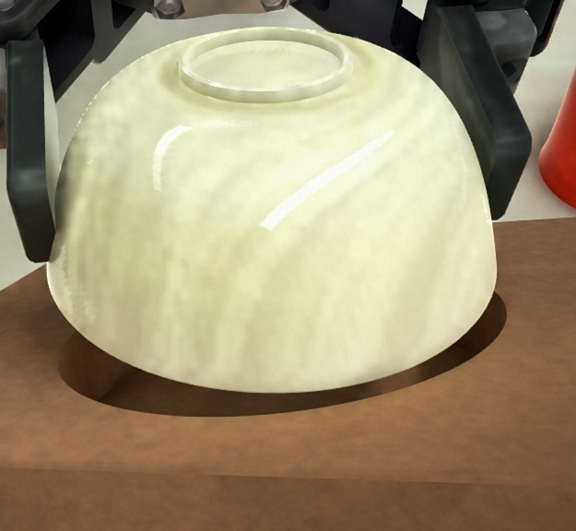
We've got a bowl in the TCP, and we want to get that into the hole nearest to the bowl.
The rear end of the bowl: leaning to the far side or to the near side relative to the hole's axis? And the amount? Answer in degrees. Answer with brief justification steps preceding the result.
If it were straight, the bowl would be seen about 76° from end-on
It's seen about 56° from end-on
Its rear end leans 76 - 56 = 20° to the near side, so its leading end points to the far side
So: 20 degrees to the near side
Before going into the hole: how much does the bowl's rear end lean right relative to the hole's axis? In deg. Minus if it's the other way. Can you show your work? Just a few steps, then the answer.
Leading end at (267, 249)
30 mm back along its center line: (265, 101)
If it were straight, that would be at (245, 88)
The difference has a component of 17.6 px right
At about 5.78 px/mm, that's 17.6 / 5.78 = 3.0 mm
Its rear end leans asin(3.0 / 30) = 6° that way, so its leading end points left
So: 6
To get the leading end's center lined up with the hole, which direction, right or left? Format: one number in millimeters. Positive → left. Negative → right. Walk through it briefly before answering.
Leading end at (267, 249), hole at (274, 322)
Gap along the axis ≈ 14.7 mm
Pushed straight in, it lands at (277, 323)
Its miss has a component of 2.2 px right
Scale that way ≈ 5.24 px/mm
Offset = 2.2 / 5.24 = 0.4 mm
So: 0.4
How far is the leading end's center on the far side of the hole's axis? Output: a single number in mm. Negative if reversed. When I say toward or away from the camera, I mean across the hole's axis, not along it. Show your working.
Leading end at (267, 249), hole at (274, 322)
Gap along the axis ≈ 14.7 mm
Pushed straight in, it lands at (277, 323)
Its miss has a component of 0.5 px to the near side
Scale that way ≈ 1.7 px/mm
Offset = 0.5 / 1.7 = 0.3 mm
So: -0.3
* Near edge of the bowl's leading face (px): (278, 400)
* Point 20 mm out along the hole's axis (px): (261, 221)
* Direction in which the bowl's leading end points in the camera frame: [0.05, 0.82, 0.56]
